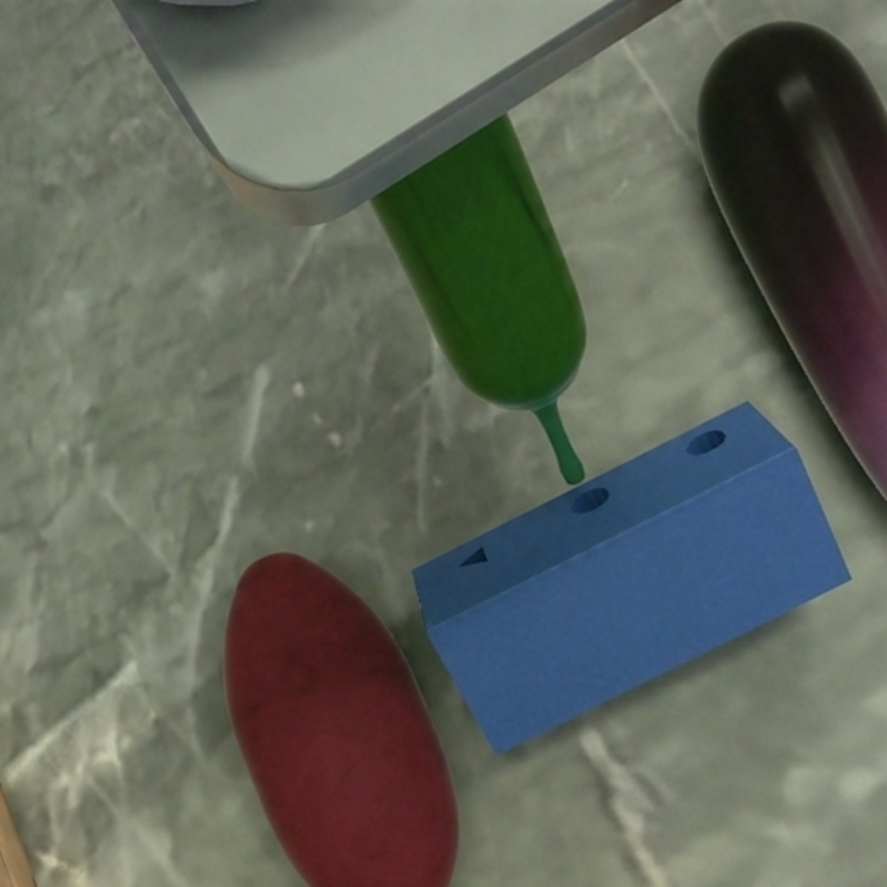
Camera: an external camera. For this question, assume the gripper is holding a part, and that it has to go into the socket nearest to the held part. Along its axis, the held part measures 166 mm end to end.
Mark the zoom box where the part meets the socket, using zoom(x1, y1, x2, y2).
zoom(490, 390, 670, 570)
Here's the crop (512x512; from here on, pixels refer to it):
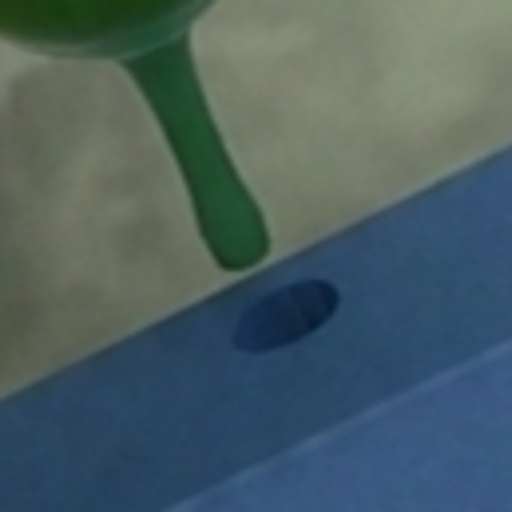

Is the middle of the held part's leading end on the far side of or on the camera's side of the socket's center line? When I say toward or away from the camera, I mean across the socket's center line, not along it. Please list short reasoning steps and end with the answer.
Leading end at (243, 251), socket at (285, 315)
Gap along the axis ≈ 3.7 mm
Pushed straight in, it lands at (264, 293)
Its miss has a component of 29.6 px away from the camera
Scale that way ≈ 6.04 px/mm
Offset = 29.6 / 6.04 = 4.9 mm
Final answer: far side

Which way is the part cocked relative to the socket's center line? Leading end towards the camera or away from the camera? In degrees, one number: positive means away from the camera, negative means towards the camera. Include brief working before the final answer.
If it were straight, the part would be seen about 65° from end-on
It's seen about 50° from end-on
Its tail end leans 65 - 50 = 15° towards the camera, so its leading end points away from the camera
Final answer: 15

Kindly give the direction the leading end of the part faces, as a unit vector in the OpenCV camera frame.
[0.37, 0.71, 0.60]

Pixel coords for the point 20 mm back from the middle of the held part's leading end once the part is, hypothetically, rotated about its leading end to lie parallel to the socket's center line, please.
(128, 20)

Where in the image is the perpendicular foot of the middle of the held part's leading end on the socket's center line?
(264, 273)

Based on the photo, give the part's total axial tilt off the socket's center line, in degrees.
15°
